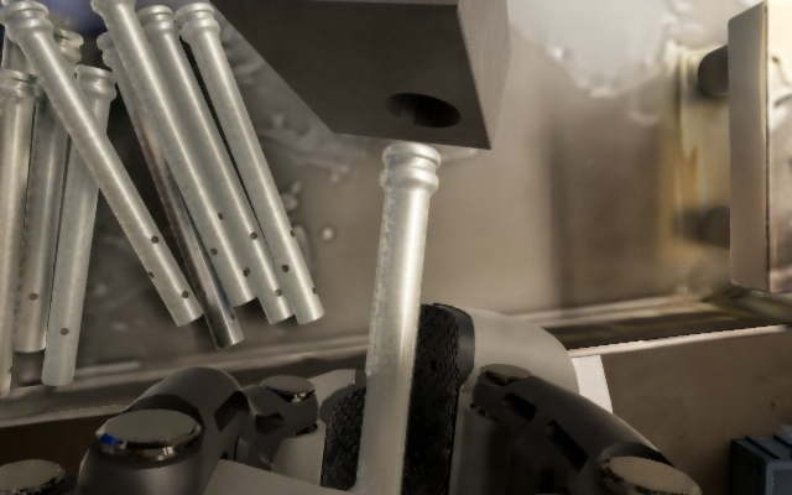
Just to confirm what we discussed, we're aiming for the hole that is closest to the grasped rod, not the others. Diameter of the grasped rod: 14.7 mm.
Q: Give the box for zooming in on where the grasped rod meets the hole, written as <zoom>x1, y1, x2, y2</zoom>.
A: <zoom>230, 0, 630, 400</zoom>
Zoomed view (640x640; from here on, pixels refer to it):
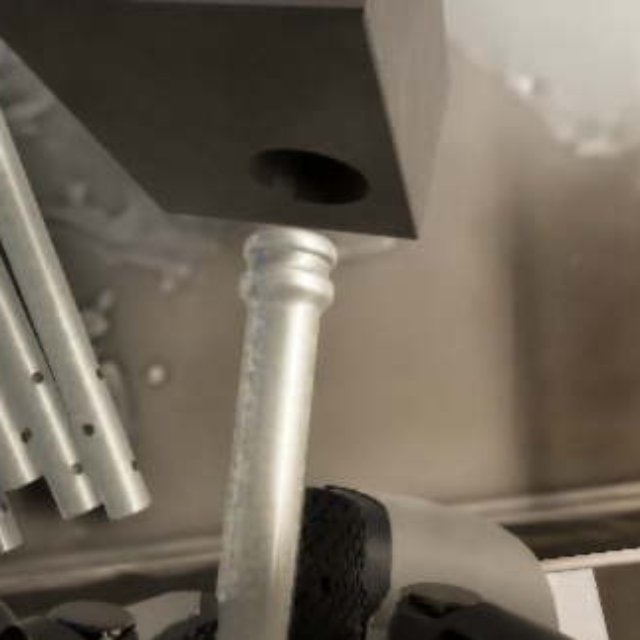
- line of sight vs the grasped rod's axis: 71°
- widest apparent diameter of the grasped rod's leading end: 94 px
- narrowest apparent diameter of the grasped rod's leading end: 31 px
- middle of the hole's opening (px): (308, 178)
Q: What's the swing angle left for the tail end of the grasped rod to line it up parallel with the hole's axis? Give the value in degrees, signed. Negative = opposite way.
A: +6
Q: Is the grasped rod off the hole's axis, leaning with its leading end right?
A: no
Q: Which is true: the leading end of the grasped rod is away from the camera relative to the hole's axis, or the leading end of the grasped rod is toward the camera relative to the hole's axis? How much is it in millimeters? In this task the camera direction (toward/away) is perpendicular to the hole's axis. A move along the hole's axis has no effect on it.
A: toward, 1 mm
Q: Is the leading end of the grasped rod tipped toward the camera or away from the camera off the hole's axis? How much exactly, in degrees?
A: away, 1°
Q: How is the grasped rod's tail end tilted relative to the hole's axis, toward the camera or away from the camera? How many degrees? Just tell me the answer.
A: toward, 1°
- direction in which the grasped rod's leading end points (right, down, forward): [0.11, -0.98, 0.15]
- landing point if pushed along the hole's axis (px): (305, 176)
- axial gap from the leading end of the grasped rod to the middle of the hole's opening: 11 mm
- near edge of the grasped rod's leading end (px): (294, 227)
